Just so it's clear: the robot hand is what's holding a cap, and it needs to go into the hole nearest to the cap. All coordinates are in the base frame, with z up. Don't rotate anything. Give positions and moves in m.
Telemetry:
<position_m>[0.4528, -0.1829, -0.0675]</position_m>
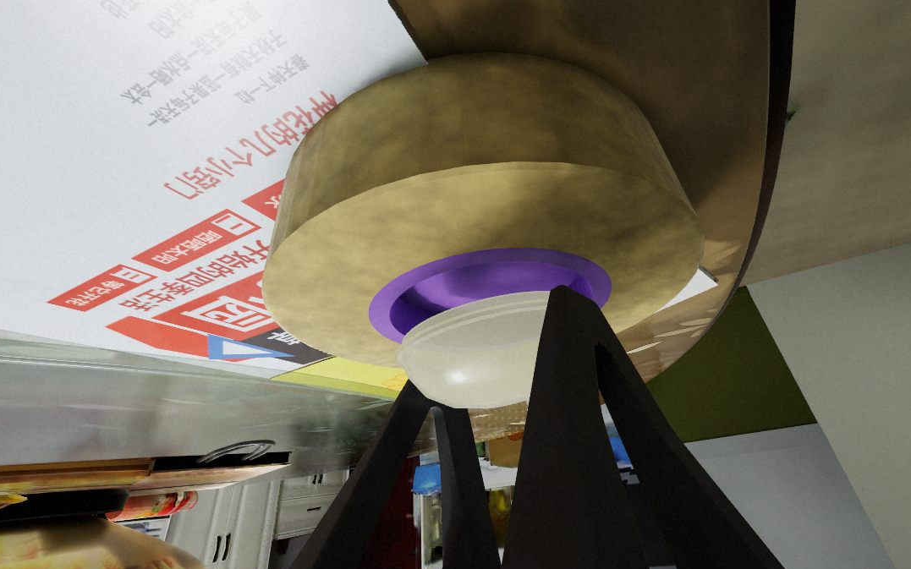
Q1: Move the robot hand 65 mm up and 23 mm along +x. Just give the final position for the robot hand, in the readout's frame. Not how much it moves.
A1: [0.4758, -0.1829, -0.0025]
